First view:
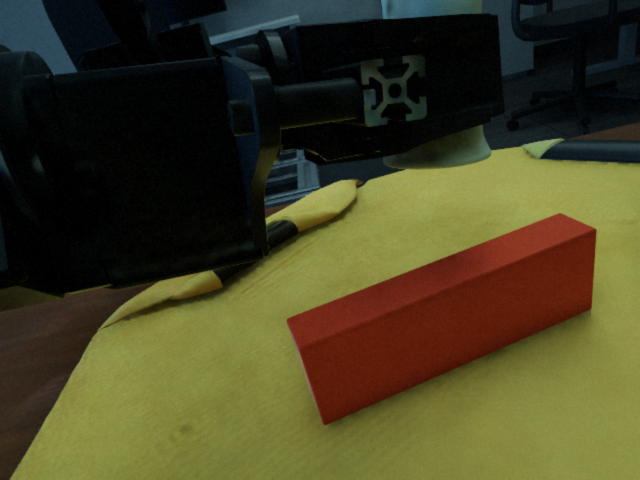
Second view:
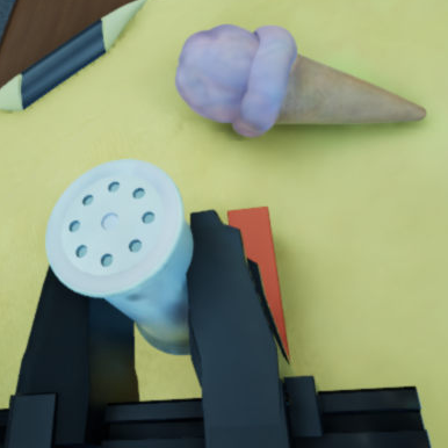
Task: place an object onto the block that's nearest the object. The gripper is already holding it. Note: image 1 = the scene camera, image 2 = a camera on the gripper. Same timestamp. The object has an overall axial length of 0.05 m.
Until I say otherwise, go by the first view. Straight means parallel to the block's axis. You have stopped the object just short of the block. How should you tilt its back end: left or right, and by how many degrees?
Left, 5°

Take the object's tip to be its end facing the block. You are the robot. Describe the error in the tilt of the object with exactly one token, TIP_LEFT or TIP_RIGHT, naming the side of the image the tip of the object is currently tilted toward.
TIP_LEFT

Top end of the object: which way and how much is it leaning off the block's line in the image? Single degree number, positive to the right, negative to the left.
5°

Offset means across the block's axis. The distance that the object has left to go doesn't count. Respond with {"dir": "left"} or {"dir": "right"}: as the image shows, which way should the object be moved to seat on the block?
{"dir": "left"}

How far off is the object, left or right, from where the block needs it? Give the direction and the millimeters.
1.4 mm right

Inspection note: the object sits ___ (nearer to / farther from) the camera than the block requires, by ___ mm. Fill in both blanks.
Farther from, 22.6 mm

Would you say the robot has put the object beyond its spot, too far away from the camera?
Yes

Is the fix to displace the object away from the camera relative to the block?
No

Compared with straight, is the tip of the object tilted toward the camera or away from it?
The tip is tilted 10° toward the camera.

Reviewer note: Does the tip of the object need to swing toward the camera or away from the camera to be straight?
The tip needs to swing 10° away from the camera.

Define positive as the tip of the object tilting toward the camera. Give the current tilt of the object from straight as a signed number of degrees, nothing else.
10
